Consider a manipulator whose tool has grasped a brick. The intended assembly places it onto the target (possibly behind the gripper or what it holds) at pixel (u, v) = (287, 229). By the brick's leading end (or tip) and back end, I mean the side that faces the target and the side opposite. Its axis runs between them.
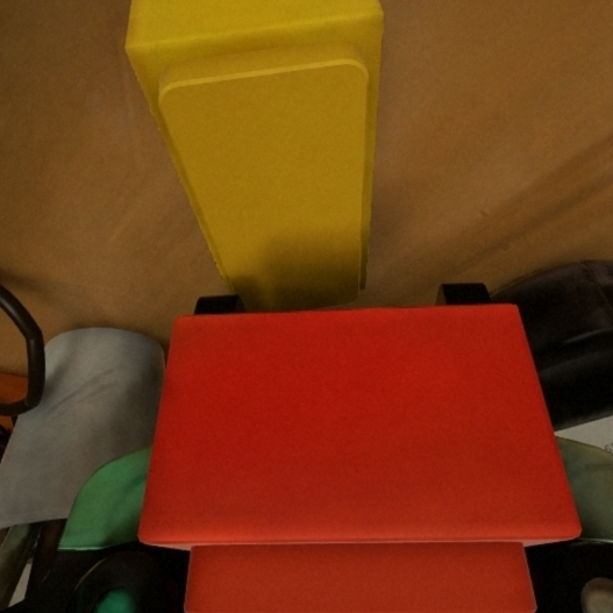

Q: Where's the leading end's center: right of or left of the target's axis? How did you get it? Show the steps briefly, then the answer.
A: Leading end at [344, 411], target at [287, 229]
Gap along the axis ≈ 31.2 mm
Pushed straight on, it lands at [316, 249]
Its miss has a component of 25.9 px right
Scale that way ≈ 5.51 px/mm
Offset = 25.9 / 5.51 = 4.7 mm
Answer: Right
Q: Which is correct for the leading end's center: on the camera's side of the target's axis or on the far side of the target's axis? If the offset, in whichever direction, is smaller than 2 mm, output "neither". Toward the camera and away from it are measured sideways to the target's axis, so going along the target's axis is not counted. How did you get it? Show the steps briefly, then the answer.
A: Leading end at [344, 411], target at [287, 229]
Gap along the axis ≈ 31.2 mm
Pushed straight on, it lands at [316, 249]
Its miss has a component of 24.5 px away from the camera
Scale that way ≈ 3.47 px/mm
Offset = 24.5 / 3.47 = 7.1 mm
Answer: Far side
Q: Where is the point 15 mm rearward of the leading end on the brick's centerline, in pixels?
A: [349, 521]
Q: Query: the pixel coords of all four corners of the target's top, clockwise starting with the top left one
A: [146, 85], [373, 55], [360, 303], [243, 320]
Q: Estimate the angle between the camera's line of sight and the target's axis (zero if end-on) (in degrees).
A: 50
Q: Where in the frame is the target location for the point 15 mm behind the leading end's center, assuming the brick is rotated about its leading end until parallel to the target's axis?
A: [362, 520]
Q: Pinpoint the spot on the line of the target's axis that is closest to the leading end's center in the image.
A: [310, 401]
